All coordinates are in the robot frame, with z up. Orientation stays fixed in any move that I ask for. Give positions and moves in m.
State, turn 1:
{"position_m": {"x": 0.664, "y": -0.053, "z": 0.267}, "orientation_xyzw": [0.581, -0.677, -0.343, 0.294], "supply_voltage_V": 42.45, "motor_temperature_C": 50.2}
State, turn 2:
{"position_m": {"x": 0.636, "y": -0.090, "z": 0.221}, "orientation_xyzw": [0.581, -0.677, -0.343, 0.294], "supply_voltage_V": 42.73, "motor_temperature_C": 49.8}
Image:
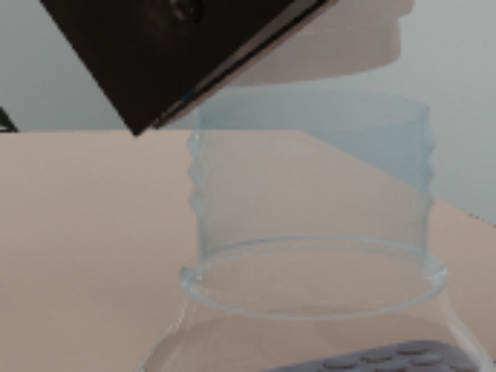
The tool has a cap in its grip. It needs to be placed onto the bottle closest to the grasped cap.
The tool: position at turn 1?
{"x": 0.664, "y": -0.053, "z": 0.267}

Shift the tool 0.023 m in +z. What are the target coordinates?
{"x": 0.636, "y": -0.090, "z": 0.244}
